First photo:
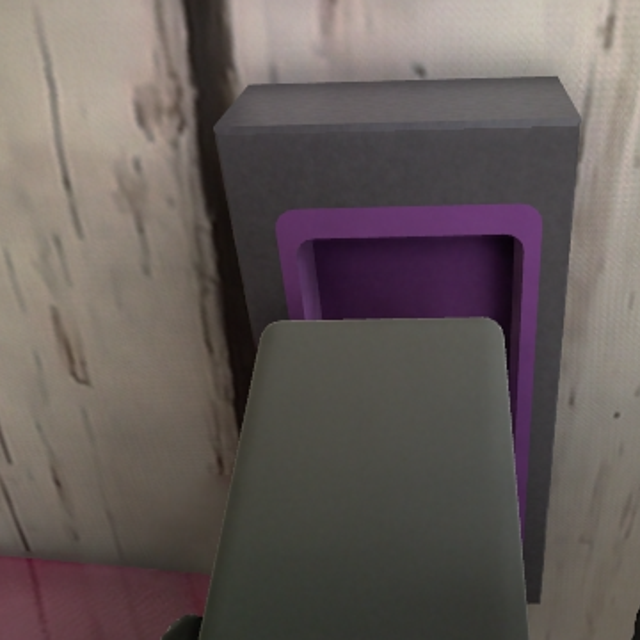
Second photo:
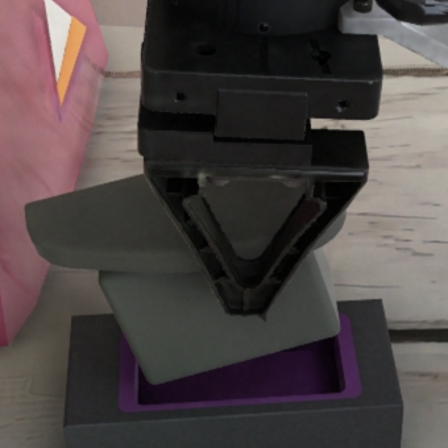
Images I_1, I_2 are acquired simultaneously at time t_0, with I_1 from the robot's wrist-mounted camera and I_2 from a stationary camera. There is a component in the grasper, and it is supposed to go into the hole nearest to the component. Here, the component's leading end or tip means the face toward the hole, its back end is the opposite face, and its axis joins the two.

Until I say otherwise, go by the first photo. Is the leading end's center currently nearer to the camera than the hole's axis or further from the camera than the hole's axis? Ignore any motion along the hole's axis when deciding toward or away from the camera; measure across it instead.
Nearer
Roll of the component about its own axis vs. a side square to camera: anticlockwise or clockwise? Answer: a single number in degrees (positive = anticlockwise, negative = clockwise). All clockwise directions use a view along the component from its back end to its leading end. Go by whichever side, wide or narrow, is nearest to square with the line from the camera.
4.8
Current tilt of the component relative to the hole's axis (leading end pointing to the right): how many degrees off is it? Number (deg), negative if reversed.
-1.1
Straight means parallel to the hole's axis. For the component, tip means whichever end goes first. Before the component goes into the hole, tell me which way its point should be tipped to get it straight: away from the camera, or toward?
Away
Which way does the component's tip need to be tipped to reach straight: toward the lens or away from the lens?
Away from the lens, by 16.3°.
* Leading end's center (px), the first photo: (396, 441)
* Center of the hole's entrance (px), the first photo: (417, 408)
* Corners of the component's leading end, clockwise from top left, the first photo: (263, 314), (500, 310), (486, 527), (327, 529)
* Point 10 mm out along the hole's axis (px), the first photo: (415, 443)
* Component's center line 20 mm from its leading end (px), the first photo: (392, 548)
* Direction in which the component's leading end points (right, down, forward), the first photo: [0.00, -0.75, 0.66]
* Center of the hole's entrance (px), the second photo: (238, 360)
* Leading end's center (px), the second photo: (243, 329)
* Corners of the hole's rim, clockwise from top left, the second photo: (135, 329), (334, 318), (346, 392), (134, 405)
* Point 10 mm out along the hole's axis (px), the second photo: (238, 339)
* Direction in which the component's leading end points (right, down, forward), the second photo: [0.24, 0.77, 0.59]
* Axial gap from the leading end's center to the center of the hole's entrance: 11.6 mm
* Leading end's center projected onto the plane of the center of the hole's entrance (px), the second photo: (243, 353)
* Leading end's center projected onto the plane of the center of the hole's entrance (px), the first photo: (399, 401)
